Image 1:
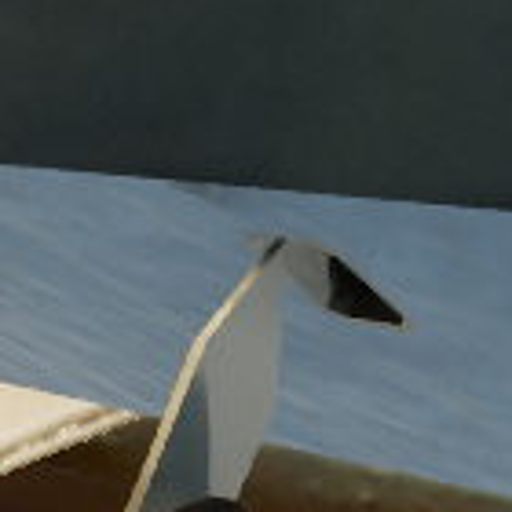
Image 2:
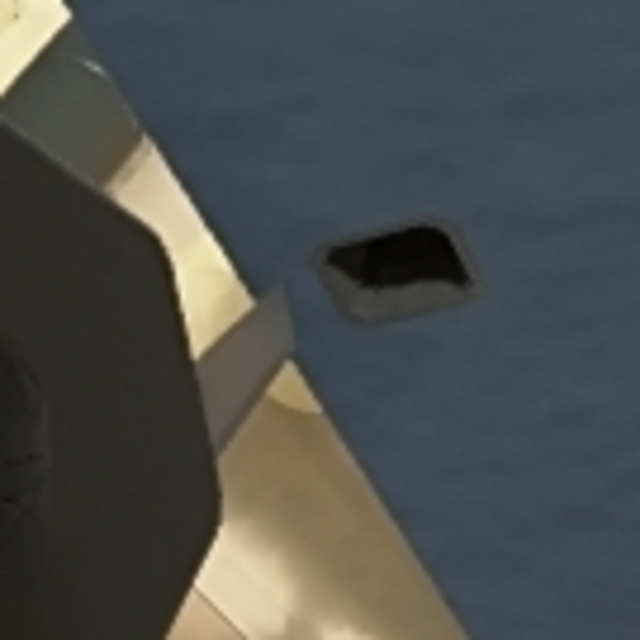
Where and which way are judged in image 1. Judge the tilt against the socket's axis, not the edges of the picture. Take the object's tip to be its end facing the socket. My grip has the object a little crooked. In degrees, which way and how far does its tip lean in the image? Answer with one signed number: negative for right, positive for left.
5°
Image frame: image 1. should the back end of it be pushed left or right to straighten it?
left
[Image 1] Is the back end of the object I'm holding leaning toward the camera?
Yes.
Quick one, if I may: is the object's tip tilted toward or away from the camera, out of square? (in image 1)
Away
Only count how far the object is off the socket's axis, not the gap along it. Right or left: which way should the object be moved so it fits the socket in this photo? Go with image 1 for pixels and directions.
right
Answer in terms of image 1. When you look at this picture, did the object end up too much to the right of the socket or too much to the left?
left
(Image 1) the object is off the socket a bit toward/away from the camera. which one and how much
toward, 6 mm
